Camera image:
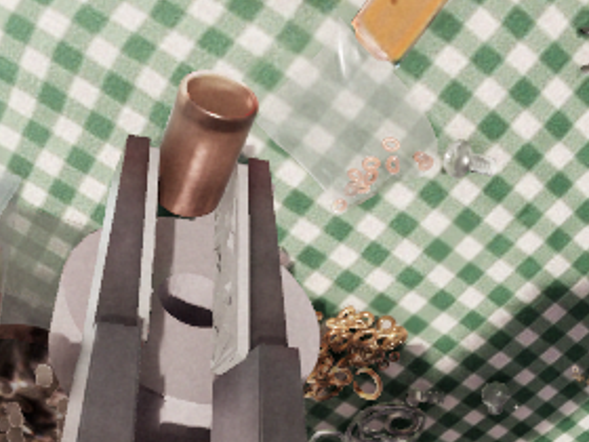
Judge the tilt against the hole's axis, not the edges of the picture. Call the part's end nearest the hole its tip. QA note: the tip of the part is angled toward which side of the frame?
Left
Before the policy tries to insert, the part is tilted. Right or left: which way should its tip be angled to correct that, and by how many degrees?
Right, 2 degrees
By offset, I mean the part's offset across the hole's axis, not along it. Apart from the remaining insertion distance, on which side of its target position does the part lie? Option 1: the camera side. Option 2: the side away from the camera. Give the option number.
1
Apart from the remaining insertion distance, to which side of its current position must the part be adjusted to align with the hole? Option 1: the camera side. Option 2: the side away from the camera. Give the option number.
2
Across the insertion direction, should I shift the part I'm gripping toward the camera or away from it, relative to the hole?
I should shift it away from the camera.
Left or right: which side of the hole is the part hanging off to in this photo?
left
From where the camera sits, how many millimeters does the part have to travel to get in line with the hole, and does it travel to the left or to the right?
10.4 mm, to the right
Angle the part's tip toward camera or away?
toward
